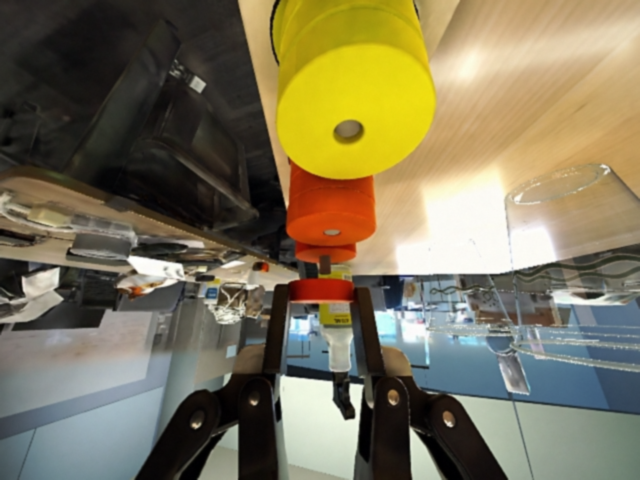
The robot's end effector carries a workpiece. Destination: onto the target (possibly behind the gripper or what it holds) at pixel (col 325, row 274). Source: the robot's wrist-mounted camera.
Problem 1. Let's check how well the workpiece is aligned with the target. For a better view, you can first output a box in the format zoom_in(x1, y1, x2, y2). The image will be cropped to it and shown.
zoom_in(260, 230, 360, 330)
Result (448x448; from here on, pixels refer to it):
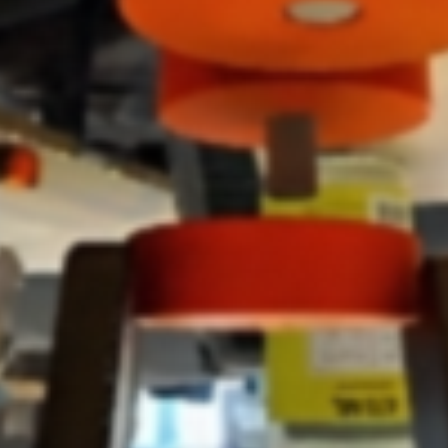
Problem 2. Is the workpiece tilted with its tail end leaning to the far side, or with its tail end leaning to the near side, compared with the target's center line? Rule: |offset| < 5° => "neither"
neither
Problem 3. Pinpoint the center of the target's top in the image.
(292, 197)
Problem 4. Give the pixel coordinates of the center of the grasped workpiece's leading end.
(272, 238)
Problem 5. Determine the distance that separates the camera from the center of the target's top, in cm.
12.3 cm
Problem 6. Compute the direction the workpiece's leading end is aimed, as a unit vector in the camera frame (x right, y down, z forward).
[0.00, -0.94, 0.33]
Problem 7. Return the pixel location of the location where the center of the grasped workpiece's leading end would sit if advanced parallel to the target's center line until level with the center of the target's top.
(272, 194)
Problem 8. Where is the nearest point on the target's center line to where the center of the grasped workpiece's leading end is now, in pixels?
(292, 240)
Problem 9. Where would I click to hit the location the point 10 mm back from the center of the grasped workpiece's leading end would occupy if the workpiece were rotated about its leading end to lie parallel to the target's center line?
(272, 321)
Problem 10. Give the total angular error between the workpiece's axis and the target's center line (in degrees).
1°
